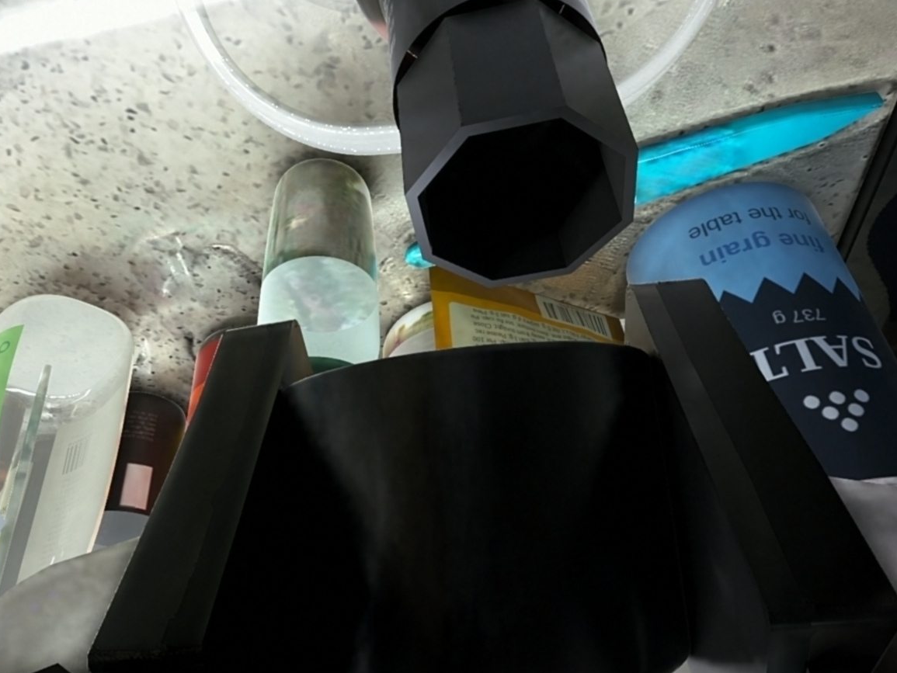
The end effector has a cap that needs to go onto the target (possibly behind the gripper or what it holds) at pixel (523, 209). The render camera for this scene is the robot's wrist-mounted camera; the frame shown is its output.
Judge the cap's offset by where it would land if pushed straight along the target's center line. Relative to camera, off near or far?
Near
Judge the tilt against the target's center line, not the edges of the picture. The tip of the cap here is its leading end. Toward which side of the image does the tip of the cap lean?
Right
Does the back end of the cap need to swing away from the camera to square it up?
No
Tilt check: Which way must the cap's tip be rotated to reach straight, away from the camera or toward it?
The tip must be rotated 24° away from the camera.
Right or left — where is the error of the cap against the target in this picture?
Left
